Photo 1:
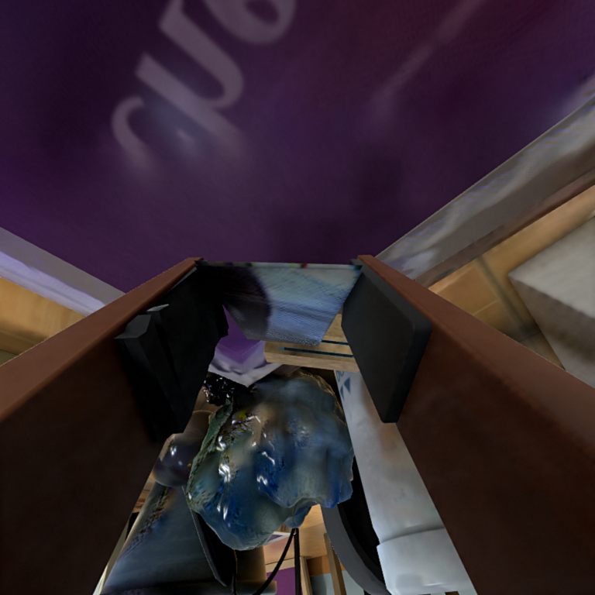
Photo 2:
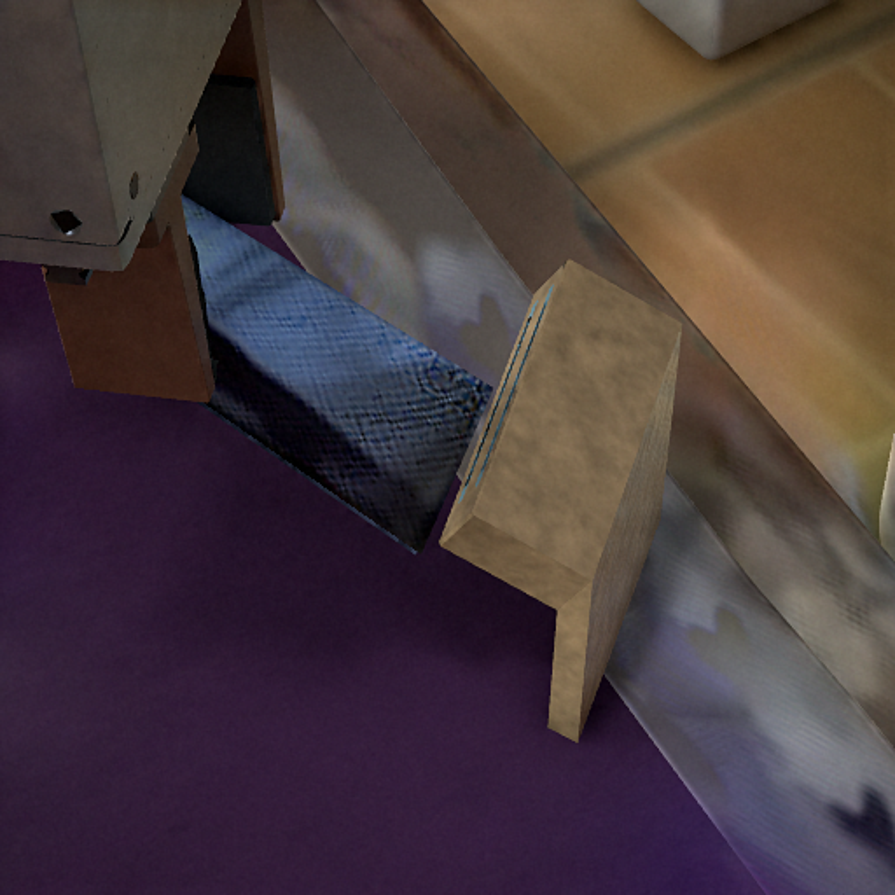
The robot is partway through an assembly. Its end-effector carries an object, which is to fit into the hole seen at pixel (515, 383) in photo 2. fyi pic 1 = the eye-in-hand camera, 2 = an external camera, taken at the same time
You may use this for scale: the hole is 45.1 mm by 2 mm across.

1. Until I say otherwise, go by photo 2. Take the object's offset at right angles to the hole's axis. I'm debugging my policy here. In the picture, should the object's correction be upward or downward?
Upward
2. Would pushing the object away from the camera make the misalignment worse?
No
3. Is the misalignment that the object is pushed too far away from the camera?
No
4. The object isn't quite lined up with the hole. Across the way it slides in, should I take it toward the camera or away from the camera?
away
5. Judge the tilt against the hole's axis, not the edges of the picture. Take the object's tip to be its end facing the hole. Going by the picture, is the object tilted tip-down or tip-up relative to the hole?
tip-down
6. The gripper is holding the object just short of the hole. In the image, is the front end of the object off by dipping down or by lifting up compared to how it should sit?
down
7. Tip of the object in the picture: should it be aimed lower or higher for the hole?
higher
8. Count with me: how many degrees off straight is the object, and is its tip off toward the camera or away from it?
4 degrees, away from the camera.
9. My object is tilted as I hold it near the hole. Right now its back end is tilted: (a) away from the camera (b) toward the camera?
b
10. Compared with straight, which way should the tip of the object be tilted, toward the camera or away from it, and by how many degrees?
Toward the camera, 4°
